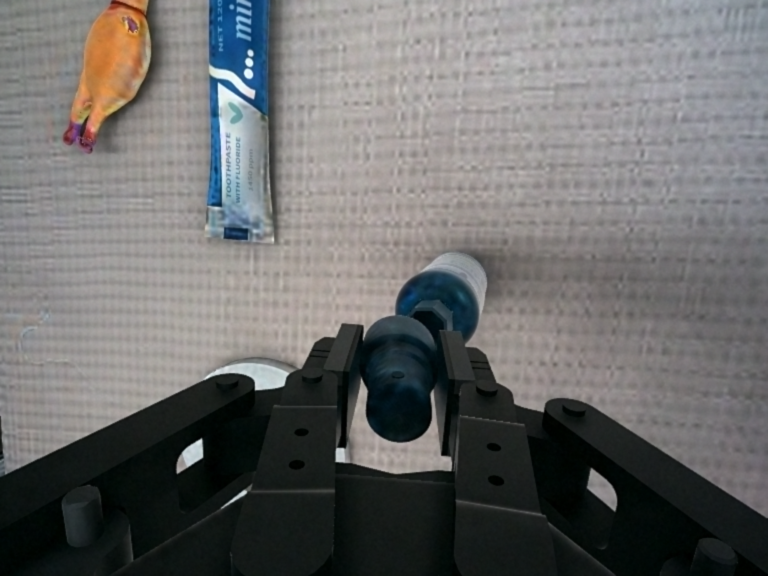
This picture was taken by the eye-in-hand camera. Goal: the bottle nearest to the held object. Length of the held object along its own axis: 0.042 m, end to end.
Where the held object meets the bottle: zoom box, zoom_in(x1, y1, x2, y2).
zoom_in(300, 260, 500, 460)
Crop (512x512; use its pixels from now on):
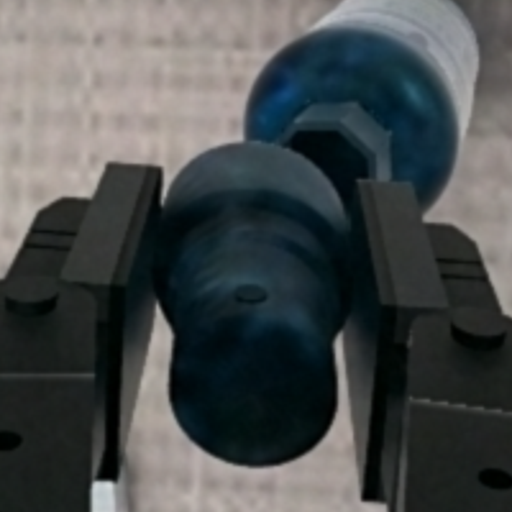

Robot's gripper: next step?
Tilt the held object's rear end 10° left and 8° up in the image, pivoting on its leading end. Move the held object 0.40 cm right. Then guide it straight on.

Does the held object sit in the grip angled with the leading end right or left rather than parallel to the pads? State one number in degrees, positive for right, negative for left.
0
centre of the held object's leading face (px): (253, 225)
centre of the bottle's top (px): (319, 179)
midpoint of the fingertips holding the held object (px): (253, 266)
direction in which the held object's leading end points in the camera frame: [0.06, -0.28, 0.96]
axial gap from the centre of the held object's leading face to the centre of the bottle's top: 2.91 cm
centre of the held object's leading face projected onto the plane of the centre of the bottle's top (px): (293, 175)
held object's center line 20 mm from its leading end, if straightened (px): (217, 271)
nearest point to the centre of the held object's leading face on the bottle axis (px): (283, 231)
